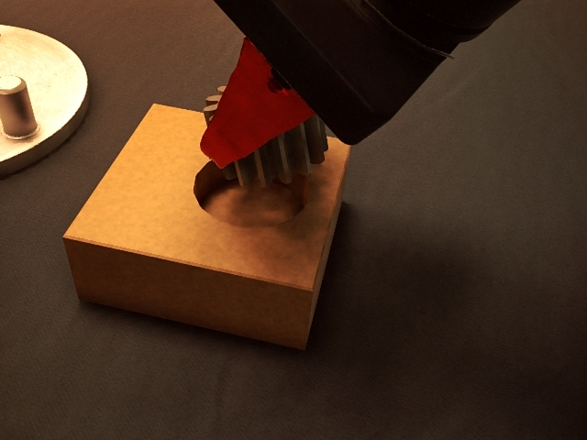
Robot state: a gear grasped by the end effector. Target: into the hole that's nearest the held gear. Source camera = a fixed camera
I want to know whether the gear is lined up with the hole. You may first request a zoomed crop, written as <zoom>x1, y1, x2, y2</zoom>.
<zoom>170, 40, 410, 280</zoom>
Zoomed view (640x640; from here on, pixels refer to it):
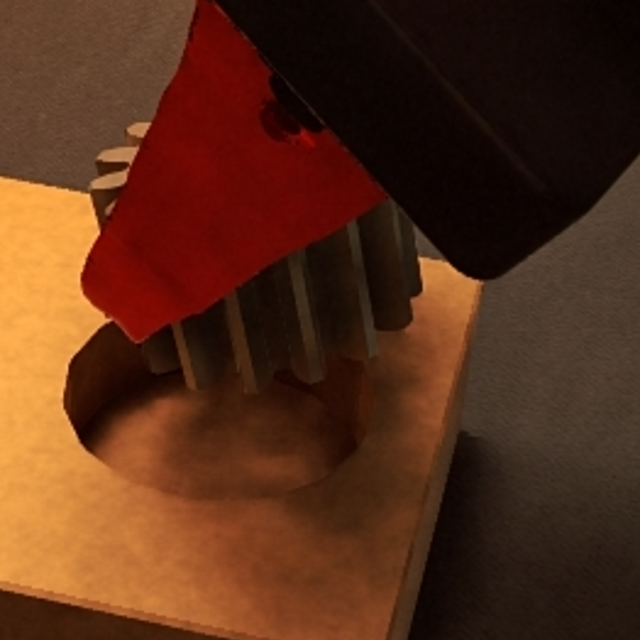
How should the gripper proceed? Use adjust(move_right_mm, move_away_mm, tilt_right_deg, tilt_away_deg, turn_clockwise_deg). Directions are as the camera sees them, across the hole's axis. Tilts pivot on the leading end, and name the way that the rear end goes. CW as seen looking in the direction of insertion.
adjust(-7.4, -9.0, 13, -7, 0)
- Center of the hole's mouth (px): [219, 391]
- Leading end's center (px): [275, 309]
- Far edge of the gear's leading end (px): [281, 235]
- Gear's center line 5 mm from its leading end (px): [269, 279]
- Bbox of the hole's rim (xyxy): [63, 295, 375, 500]
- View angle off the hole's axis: 48.6 degrees
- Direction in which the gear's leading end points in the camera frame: [0.16, 0.78, 0.60]
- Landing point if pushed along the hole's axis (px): [273, 352]
